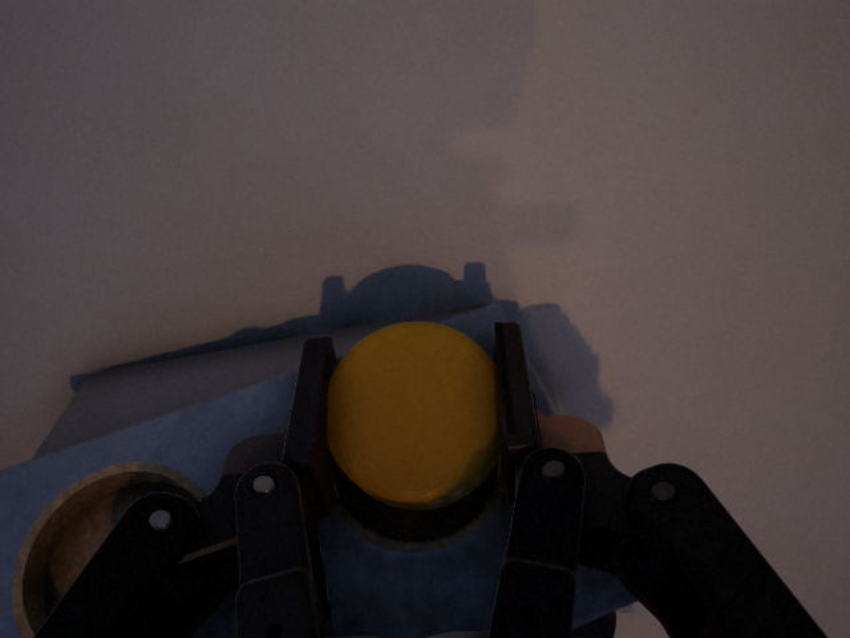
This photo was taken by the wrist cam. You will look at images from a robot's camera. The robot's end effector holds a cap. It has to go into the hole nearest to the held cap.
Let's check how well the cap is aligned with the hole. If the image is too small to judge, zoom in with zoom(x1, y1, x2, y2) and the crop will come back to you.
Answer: zoom(220, 250, 590, 620)
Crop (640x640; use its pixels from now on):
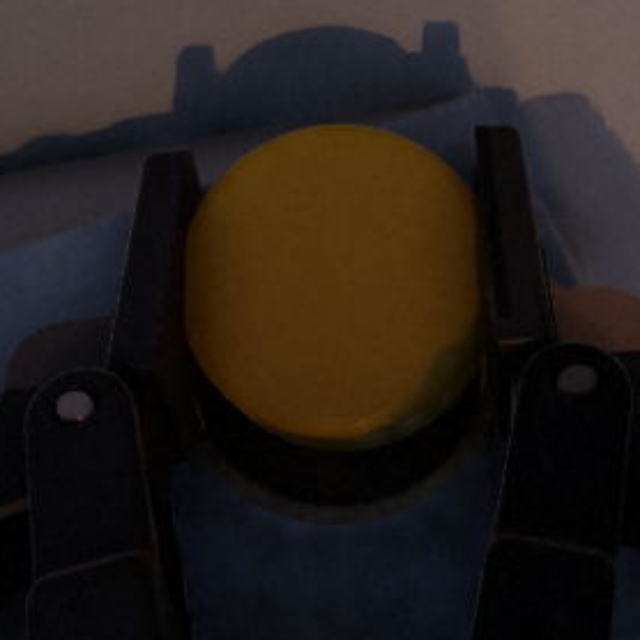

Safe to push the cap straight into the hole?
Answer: Not yet. Swing the cap's tail end 4 degrees right and 5 degrees away from the camera, pivoting on its leading end. Shift the cap 1.5 mm left and 5.9 mm toward the camera. Then slide it straight in.
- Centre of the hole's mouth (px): (337, 351)
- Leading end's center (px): (345, 300)
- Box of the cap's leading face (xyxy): [199, 162, 492, 451]
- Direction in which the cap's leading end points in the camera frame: [0.08, 0.39, 0.92]
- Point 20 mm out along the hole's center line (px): (334, 305)
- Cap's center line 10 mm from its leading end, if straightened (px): (344, 274)
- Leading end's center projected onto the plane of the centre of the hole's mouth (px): (345, 311)
